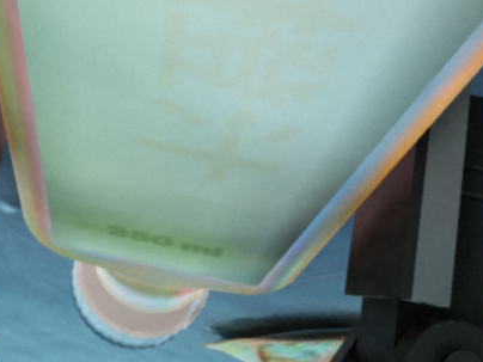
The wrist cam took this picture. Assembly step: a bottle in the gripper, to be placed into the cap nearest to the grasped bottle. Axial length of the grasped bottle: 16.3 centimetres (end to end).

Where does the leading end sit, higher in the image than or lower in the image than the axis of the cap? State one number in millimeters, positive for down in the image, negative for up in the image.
+0.1

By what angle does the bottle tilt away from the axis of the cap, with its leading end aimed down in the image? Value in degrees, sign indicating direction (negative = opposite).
+1

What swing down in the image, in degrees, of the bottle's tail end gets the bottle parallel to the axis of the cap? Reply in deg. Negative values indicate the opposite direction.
+1

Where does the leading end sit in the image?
(153, 253)

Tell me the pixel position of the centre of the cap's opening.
(144, 268)

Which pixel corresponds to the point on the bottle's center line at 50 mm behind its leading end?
(176, 166)

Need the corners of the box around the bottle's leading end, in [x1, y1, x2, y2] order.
[93, 199, 213, 313]

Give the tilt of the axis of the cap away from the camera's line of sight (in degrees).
22 degrees

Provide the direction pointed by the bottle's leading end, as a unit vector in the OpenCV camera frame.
[-0.07, 0.50, 0.86]

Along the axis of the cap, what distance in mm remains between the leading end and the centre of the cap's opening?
13.2 mm

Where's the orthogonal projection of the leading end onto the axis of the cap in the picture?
(154, 253)

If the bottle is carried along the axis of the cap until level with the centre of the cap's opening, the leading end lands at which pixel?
(144, 268)
